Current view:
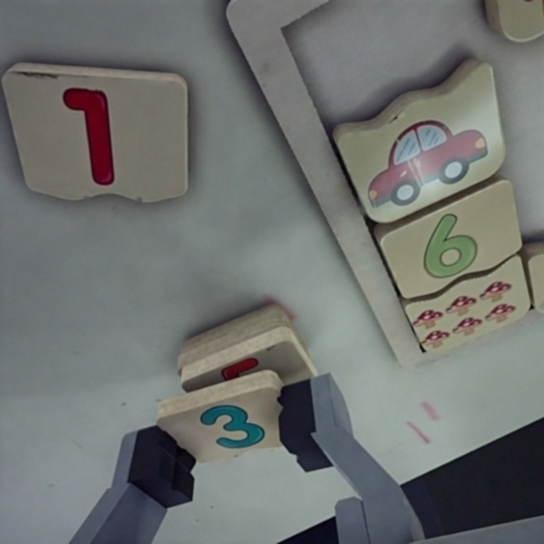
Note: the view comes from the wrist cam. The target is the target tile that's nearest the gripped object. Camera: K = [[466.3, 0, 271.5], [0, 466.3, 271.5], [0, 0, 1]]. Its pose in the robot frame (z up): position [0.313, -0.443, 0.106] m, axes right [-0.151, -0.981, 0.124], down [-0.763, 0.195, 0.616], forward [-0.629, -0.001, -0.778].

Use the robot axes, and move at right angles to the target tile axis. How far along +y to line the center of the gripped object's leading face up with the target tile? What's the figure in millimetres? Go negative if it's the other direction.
-6.5
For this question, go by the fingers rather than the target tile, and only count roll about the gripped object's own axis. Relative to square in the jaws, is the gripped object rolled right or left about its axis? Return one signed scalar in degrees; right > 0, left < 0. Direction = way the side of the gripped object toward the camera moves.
1
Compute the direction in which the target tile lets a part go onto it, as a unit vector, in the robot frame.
[0.00, 0.00, -1.00]
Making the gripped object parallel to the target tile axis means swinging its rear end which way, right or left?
right
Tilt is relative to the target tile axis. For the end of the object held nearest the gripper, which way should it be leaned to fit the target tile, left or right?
right
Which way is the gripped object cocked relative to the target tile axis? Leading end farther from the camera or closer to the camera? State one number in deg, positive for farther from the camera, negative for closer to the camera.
-1
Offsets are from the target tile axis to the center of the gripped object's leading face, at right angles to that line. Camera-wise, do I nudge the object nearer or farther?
nearer
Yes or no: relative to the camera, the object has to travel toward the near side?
Yes
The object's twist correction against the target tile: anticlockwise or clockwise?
The twist correction is anticlockwise.
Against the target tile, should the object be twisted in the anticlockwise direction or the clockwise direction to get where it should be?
anticlockwise
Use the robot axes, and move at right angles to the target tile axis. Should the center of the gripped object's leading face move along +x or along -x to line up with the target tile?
+x
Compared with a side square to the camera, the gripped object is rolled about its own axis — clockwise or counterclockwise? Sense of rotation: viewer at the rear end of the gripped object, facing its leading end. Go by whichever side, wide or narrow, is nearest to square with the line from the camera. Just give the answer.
counterclockwise
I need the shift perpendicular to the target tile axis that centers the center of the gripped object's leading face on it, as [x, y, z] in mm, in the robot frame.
[0.8, -6.5, 0.0]
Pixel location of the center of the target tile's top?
(254, 388)
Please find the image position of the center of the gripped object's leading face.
(234, 412)
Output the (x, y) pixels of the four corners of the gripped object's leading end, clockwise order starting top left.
(155, 402), (272, 367), (308, 421), (202, 449)
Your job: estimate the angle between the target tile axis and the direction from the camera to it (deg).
52
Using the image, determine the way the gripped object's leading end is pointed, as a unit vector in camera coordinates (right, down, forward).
[-0.04, -0.64, 0.77]
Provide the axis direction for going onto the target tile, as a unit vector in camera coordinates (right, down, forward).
[-0.12, -0.62, 0.78]
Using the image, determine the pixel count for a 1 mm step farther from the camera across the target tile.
2.1
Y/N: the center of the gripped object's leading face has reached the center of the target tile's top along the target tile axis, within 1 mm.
no
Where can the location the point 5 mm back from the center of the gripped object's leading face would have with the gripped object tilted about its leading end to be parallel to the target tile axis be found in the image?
(235, 427)
